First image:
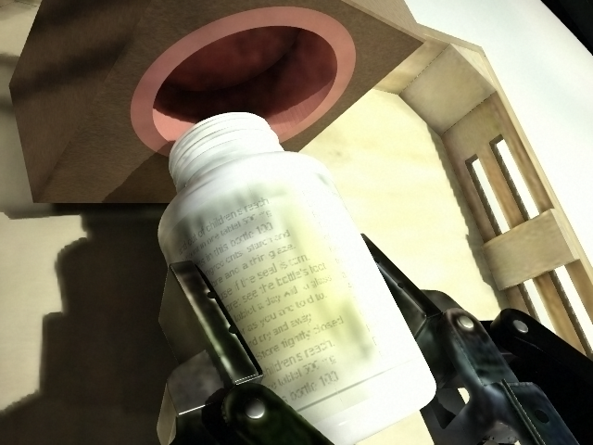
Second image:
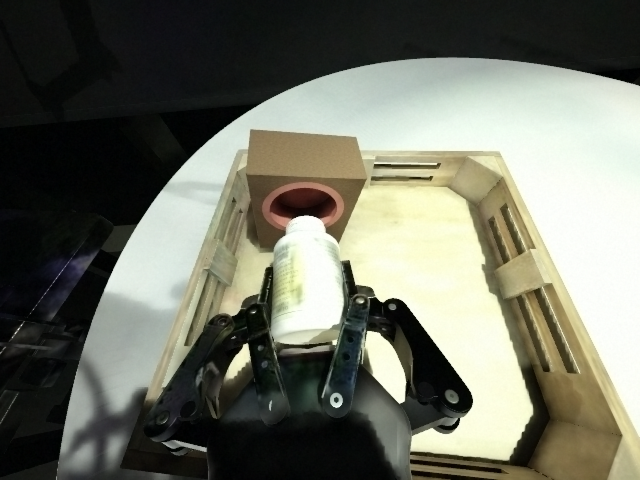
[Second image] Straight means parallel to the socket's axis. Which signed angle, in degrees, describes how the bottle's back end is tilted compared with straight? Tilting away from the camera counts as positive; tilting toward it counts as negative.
-5°

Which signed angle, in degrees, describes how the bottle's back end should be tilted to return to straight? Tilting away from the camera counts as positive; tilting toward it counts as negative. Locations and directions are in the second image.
+5°

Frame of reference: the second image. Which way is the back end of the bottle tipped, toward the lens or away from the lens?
Toward the lens

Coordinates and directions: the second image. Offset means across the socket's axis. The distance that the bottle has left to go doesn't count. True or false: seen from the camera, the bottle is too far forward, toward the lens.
False

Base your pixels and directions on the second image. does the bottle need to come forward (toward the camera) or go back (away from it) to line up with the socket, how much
forward, 21.6 mm
